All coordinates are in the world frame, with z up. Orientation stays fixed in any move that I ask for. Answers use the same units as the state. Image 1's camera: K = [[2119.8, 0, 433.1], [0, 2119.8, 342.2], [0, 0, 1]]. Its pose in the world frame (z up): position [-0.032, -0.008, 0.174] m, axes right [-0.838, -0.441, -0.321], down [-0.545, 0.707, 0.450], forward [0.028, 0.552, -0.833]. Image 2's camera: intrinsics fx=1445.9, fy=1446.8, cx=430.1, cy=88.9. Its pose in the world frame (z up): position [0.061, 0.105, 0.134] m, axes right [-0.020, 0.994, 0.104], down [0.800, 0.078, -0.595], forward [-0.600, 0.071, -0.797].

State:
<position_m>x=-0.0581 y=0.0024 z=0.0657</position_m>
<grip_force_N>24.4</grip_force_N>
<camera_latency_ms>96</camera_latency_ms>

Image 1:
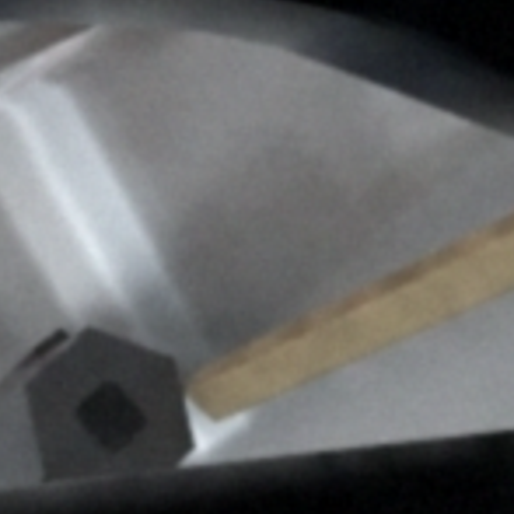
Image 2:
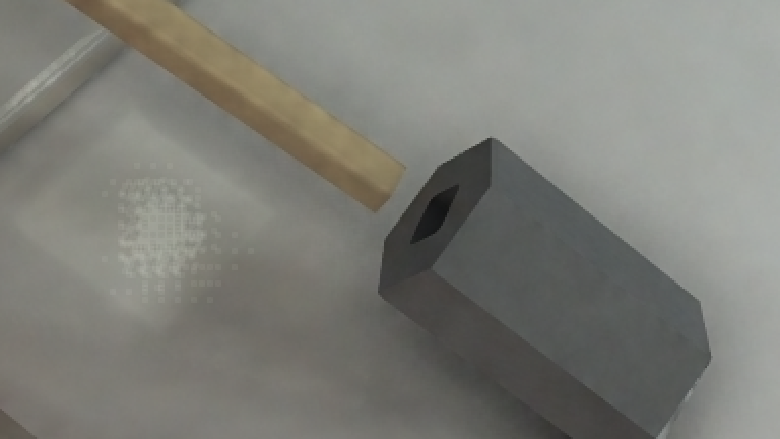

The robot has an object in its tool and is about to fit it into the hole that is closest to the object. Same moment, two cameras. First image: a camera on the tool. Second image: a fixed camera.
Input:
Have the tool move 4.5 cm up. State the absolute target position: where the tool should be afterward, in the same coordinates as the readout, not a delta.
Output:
x=-0.0581 y=0.0024 z=0.1107
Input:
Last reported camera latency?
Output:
96 ms
